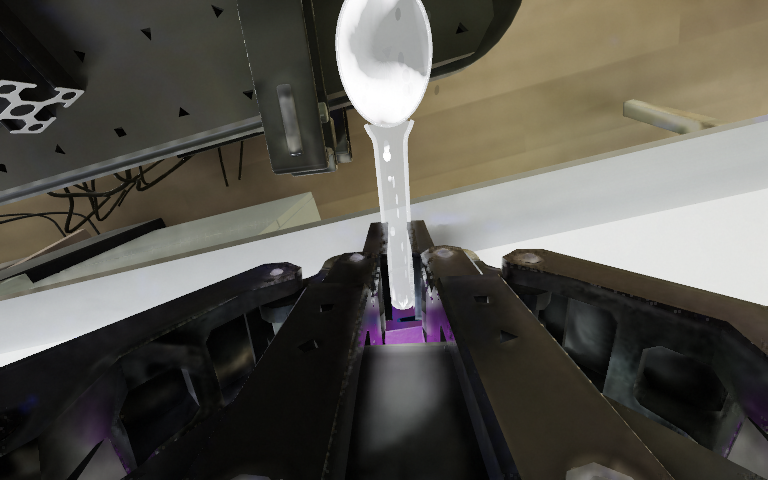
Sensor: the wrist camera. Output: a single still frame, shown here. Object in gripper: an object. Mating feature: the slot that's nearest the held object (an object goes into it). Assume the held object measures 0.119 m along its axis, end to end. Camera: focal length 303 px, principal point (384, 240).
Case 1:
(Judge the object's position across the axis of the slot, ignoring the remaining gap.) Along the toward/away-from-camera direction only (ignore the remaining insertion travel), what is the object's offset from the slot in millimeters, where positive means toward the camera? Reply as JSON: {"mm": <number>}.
{"mm": -2.0}

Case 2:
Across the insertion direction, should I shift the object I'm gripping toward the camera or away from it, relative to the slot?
I should shift it toward the camera.

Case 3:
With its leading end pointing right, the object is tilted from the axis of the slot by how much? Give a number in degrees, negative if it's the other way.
-5

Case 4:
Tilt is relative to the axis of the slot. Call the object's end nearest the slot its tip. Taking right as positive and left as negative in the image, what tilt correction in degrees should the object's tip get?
5°
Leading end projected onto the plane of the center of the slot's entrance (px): (405, 317)
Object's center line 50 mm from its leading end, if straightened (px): (382, 205)
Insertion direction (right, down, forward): [0.19, 0.92, 0.33]
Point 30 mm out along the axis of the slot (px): (401, 260)
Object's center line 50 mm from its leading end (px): (396, 215)
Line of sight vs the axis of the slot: 55°
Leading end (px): (403, 308)
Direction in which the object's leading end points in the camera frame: [0.09, 0.82, 0.56]
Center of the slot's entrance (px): (412, 318)

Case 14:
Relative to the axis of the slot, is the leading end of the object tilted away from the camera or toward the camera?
Away

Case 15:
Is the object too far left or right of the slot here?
left

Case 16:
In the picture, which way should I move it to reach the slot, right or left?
right
